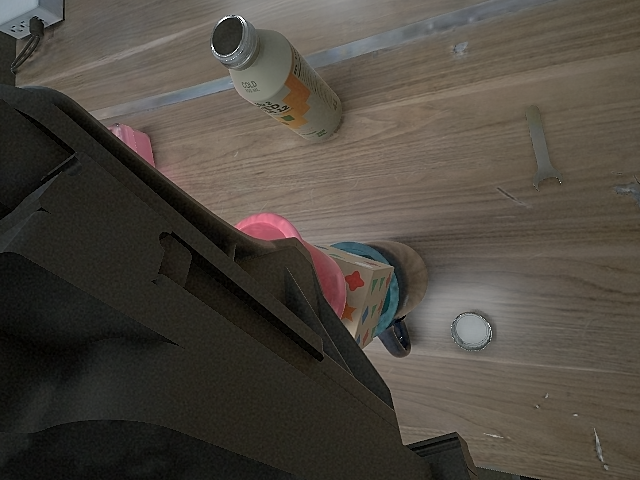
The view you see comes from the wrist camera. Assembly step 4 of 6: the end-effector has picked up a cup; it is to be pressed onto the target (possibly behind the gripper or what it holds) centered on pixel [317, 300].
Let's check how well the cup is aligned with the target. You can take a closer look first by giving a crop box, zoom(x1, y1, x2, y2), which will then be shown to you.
zoom(200, 190, 430, 420)
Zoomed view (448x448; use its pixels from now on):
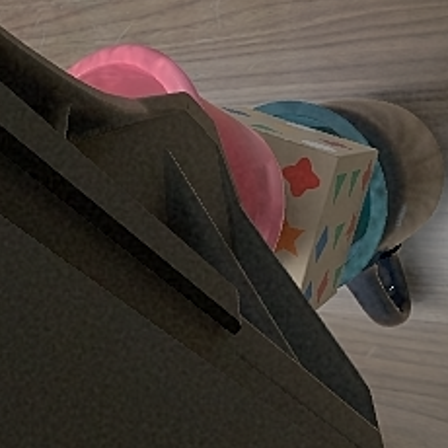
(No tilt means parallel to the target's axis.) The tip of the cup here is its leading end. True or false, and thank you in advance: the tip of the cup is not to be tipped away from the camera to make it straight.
False
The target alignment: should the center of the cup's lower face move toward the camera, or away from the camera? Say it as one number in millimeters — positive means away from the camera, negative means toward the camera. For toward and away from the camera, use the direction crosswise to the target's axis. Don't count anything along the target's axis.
2
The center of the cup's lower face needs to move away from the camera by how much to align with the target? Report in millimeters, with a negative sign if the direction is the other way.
2
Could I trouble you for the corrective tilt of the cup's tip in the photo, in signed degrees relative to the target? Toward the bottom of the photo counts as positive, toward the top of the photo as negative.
-18.2°
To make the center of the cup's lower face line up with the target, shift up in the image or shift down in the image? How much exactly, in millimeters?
3 mm down
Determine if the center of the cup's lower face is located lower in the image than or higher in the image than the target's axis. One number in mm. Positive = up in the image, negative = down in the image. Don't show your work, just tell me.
3
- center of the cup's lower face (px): [211, 209]
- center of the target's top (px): [229, 215]
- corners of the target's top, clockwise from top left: [175, 101], [340, 156], [287, 338], [130, 267]
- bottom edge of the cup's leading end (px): [218, 303]
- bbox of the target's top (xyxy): [130, 101, 340, 338]
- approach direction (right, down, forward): [0.40, 0.03, 0.92]
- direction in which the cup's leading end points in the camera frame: [0.61, 0.27, 0.74]
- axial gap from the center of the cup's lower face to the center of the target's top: 15 mm
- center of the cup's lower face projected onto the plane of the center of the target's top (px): [231, 204]
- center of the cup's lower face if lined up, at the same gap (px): [208, 221]
